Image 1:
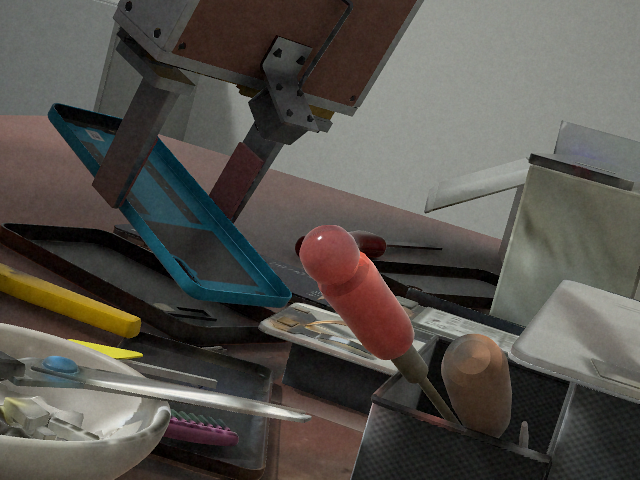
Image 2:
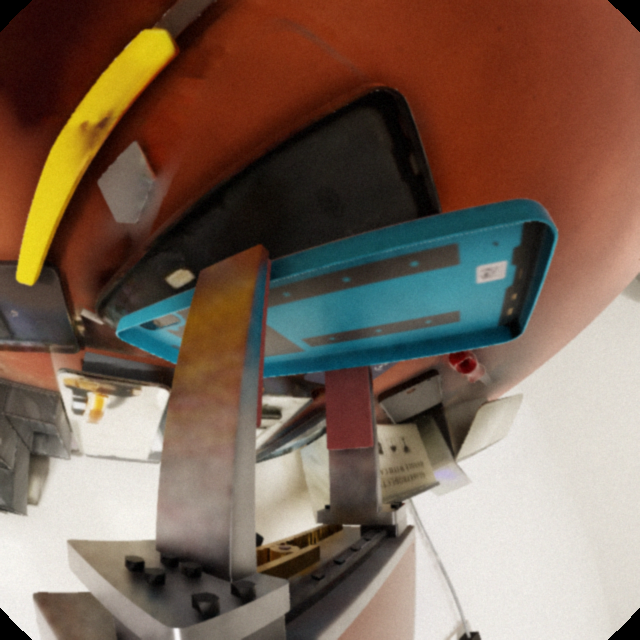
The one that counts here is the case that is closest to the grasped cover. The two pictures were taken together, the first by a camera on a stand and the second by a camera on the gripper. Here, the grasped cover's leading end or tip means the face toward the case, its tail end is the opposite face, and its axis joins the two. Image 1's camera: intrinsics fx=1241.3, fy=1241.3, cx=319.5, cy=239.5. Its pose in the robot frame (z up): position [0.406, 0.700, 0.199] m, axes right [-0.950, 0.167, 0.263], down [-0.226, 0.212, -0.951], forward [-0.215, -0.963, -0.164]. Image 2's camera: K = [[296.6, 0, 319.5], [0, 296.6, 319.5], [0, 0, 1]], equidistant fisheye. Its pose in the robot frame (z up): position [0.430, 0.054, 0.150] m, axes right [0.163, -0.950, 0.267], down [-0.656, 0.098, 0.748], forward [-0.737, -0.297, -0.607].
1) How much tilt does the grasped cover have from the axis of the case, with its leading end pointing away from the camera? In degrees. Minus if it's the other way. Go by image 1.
13
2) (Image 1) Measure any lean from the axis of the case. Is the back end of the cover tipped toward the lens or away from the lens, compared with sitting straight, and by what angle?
Toward the lens, 13°
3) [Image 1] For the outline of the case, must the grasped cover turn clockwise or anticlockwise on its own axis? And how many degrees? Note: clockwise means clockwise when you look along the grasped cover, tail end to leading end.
anticlockwise, 1°
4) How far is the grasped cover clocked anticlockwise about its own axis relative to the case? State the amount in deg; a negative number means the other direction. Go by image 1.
-1
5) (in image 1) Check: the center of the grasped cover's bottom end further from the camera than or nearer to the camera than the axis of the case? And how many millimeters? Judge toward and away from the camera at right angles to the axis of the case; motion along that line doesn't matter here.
further, 12.7 mm
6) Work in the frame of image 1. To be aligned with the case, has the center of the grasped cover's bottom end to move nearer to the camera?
yes
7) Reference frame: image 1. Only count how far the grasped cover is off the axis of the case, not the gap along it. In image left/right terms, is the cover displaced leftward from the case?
No
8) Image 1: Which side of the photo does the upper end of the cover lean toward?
The right.
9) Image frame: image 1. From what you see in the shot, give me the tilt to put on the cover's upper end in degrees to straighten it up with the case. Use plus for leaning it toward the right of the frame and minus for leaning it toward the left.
-16°
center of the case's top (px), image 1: [143, 272]
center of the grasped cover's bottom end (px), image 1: [162, 209]
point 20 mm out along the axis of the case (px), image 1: [152, 237]
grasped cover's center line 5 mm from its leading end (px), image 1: [166, 202]
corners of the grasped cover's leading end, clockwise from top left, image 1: [40, 112], [140, 136], [288, 311], [188, 301]
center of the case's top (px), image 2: [262, 261]
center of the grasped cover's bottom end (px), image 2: [307, 319]
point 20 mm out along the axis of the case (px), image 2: [269, 292]
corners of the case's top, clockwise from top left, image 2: [86, 313], [398, 74], [446, 226], [199, 373]
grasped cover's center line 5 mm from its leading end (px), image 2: [306, 331]
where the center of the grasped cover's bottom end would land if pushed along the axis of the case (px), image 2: [289, 264]
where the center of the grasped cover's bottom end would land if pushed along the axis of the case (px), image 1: [147, 268]
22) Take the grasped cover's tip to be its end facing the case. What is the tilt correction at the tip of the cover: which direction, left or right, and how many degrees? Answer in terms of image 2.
Left, 18°
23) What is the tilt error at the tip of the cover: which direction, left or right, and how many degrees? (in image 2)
Right, 18°
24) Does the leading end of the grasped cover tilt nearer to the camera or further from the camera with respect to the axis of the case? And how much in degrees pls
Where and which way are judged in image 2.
nearer, 11°
